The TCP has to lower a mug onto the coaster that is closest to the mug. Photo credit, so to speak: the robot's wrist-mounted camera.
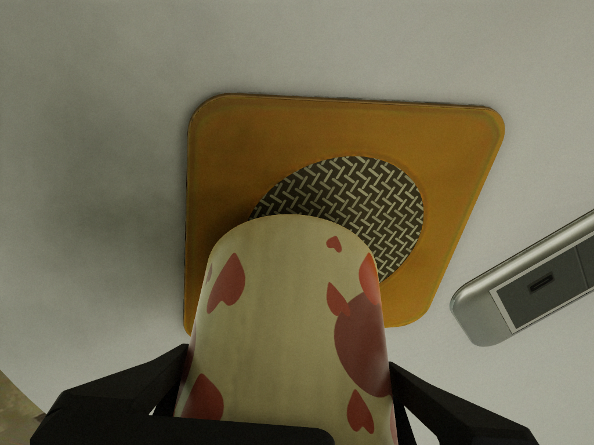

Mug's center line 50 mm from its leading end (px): (287,365)
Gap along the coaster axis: 20.9 mm
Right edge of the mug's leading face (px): (373,257)
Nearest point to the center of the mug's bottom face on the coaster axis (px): (347,265)

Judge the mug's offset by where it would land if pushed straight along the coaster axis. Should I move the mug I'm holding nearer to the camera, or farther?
I should move it farther.

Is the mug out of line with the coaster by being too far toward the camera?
Yes
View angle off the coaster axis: 44°
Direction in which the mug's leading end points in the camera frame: [0.03, -0.71, 0.70]
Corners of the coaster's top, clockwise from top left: (187,92), (518,109), (422,325), (182,346)
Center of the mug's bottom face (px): (292,270)
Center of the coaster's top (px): (335,238)
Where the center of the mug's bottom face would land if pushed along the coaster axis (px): (283,242)

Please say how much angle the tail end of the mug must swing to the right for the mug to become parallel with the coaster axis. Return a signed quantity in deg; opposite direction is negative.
17

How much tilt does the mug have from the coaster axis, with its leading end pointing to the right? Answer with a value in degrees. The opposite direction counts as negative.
17

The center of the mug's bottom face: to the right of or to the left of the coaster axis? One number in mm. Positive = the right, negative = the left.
-25.7

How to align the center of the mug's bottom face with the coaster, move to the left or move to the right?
Right

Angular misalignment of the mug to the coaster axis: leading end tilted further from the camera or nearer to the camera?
Nearer

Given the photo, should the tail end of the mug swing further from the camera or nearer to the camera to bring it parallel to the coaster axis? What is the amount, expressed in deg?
Nearer, 2°
